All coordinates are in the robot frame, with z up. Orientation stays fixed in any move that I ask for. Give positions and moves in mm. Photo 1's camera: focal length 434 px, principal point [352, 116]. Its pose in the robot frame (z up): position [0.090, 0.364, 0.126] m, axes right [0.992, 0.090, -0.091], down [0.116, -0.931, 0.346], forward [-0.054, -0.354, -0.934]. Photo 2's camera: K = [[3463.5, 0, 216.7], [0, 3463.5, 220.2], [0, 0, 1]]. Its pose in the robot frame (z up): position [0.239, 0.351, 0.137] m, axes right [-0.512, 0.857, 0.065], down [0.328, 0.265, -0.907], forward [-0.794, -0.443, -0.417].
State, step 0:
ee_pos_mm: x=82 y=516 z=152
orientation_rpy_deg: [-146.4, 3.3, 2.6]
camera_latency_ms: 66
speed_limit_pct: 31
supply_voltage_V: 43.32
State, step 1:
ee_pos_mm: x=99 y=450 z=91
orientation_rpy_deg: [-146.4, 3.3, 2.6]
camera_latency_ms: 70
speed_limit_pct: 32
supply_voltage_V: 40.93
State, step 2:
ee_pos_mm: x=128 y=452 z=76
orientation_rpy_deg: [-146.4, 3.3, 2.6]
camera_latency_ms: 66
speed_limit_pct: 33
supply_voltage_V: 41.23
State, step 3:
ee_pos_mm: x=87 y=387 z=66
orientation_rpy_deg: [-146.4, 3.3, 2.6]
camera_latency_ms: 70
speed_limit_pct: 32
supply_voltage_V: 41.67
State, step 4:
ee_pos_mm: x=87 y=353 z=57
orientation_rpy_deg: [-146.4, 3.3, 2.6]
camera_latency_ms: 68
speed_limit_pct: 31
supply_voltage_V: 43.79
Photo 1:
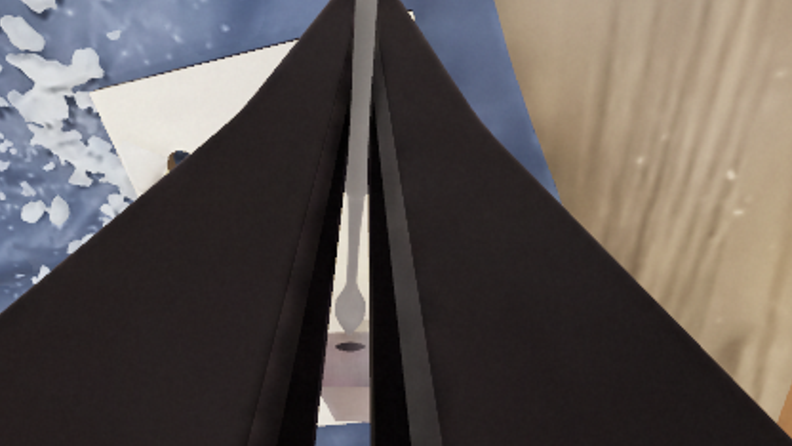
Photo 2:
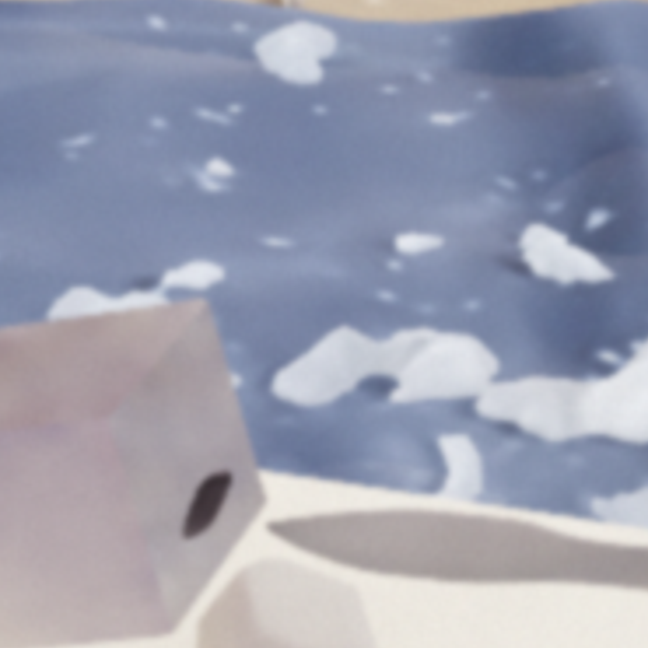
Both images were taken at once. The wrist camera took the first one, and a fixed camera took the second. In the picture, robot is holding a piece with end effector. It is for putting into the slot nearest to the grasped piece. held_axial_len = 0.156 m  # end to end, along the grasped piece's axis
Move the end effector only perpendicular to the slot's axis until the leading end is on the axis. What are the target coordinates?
x=87 y=352 z=59

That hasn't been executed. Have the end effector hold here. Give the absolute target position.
x=87 y=353 z=57

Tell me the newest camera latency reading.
68 ms
